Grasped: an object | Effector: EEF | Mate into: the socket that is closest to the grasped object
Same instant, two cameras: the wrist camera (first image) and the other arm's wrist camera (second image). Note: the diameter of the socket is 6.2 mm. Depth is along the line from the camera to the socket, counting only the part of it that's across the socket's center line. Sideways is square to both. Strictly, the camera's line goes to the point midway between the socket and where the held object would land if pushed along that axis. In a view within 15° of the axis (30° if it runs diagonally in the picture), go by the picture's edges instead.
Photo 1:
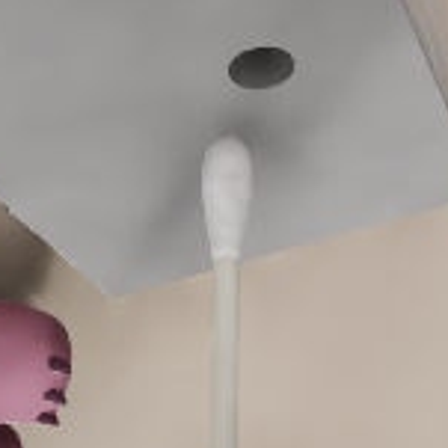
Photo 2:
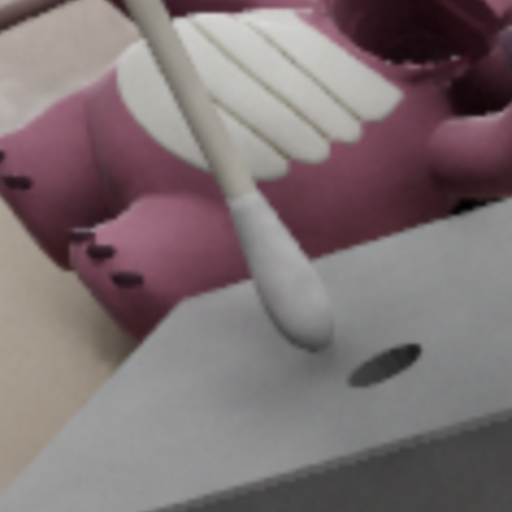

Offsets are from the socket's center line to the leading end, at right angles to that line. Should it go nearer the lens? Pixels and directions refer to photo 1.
Yes
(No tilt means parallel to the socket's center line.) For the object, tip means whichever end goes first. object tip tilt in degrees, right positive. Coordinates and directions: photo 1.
6.2
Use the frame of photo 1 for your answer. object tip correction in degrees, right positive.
-6.2
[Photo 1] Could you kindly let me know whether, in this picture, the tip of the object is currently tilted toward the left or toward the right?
The tip is tilted toward the right.
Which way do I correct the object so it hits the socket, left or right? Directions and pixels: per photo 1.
right
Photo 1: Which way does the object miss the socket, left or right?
left
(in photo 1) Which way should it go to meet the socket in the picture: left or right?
Right
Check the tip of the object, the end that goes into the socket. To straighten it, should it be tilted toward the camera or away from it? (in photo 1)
Away from it
